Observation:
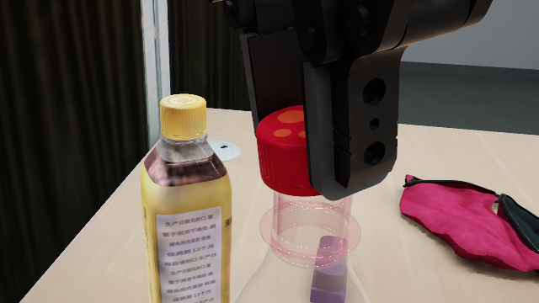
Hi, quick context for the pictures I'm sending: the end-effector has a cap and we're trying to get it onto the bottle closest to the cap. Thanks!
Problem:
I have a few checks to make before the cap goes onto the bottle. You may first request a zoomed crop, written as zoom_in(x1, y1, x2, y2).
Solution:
zoom_in(240, 120, 390, 270)
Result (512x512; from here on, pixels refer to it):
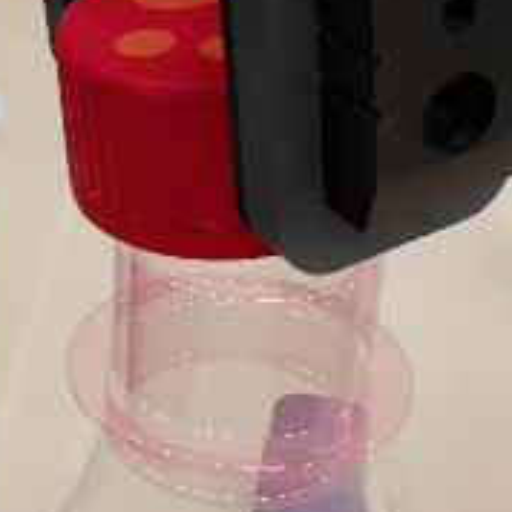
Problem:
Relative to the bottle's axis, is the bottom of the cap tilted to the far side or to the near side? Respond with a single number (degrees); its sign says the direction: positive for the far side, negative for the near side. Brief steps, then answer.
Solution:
Bottom at (233, 168)
10 mm back along its center line: (226, 69)
If it were straight, that would be at (243, 65)
The difference has a component of 4.0 px to the near side
At about 4.55 px/mm, that's 4.0 / 4.55 = 0.9 mm
Its rear end leans asin(0.9 / 10) = 5° that way, so its bottom points to the far side
Answer: 5
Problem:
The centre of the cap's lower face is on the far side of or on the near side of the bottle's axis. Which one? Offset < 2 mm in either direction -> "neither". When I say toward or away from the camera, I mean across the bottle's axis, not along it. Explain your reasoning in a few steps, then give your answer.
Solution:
Bottom at (233, 168), bottle at (249, 228)
Gap along the axis ≈ 6.6 mm
Pushed straight on, it lands at (228, 232)
Its miss has a component of 6.3 px to the near side
Scale that way ≈ 5.32 px/mm
Offset = 6.3 / 5.32 = 1.2 mm
Answer: neither
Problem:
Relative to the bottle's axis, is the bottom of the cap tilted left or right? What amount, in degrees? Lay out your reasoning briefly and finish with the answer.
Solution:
Bottom at (233, 168)
10 mm back along its center line: (226, 69)
If it were straight, that would be at (243, 65)
The difference has a component of 16.3 px left
At about 11.63 px/mm, that's 16.3 / 11.63 = 1.4 mm
Its rear end leans asin(1.4 / 10) = 8° that way, so its bottom points right
Answer: right, 8°
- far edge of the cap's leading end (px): (240, 88)
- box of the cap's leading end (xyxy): [71, 88, 401, 263]
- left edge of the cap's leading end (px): (71, 171)
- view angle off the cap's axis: 59°
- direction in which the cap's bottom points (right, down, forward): [0.10, 0.87, 0.48]
